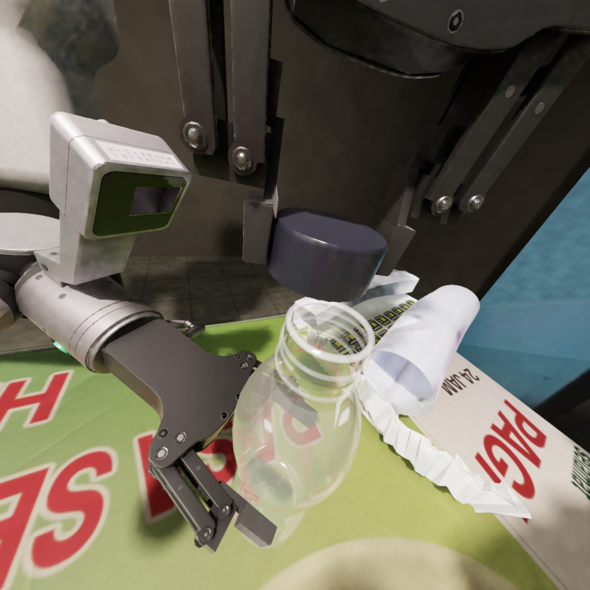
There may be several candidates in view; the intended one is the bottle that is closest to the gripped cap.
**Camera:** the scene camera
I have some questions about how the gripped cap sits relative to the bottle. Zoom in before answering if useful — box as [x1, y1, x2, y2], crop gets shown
[230, 200, 440, 410]
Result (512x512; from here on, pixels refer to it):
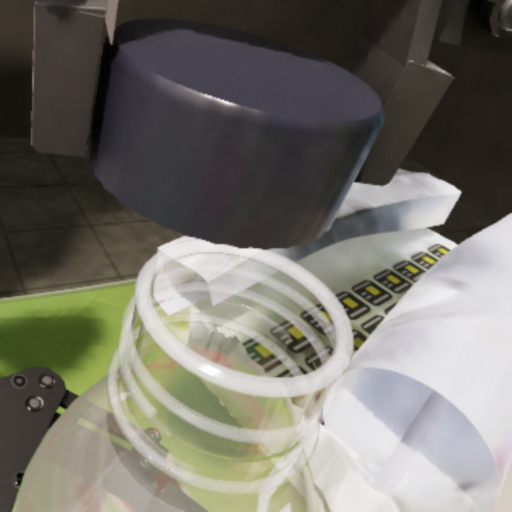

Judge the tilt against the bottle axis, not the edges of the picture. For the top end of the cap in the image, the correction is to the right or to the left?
left

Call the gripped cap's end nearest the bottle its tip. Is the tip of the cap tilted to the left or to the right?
The tip is tilted to the left.

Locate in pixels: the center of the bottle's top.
(246, 298)

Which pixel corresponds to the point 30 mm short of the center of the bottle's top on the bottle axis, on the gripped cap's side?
(317, 108)

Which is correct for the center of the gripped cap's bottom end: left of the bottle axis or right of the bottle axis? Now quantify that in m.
left, 0.0109 m

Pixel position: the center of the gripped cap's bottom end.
(213, 171)

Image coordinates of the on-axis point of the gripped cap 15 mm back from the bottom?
(241, 80)

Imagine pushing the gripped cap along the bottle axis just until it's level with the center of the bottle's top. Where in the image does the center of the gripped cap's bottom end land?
(194, 237)

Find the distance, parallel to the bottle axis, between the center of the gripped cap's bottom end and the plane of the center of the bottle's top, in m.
0.0130 m

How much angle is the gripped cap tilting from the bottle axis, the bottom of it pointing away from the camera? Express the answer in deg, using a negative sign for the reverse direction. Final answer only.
+2.3

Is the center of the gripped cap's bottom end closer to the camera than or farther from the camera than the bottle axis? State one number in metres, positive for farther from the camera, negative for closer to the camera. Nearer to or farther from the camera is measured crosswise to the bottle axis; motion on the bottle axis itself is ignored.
+0.0123

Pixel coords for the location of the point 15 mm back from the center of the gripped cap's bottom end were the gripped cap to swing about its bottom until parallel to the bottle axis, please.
(238, 78)
